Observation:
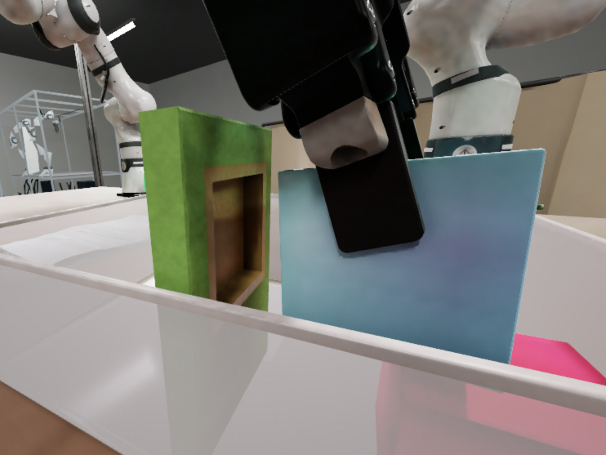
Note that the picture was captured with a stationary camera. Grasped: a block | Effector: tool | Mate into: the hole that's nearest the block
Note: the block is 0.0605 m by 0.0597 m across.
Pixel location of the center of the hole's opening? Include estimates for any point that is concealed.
(242, 238)
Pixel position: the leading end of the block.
(308, 237)
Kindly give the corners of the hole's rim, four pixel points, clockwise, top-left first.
(212, 182), (263, 173), (261, 272), (217, 320)
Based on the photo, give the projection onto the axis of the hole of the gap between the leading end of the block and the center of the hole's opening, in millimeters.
32
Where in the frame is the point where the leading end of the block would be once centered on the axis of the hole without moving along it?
(308, 245)
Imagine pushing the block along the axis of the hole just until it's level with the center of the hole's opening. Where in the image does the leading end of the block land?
(241, 231)
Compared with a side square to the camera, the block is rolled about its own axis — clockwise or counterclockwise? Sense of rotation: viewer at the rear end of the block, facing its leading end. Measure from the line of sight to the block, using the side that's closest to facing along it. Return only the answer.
counterclockwise
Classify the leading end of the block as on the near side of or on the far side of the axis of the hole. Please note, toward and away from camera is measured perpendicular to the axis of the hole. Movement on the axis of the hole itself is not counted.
near side
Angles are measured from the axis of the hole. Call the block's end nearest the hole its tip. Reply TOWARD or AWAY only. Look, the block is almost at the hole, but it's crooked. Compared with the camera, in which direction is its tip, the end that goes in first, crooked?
AWAY
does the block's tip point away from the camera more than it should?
yes
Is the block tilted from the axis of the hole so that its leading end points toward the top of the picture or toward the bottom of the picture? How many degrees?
1° down
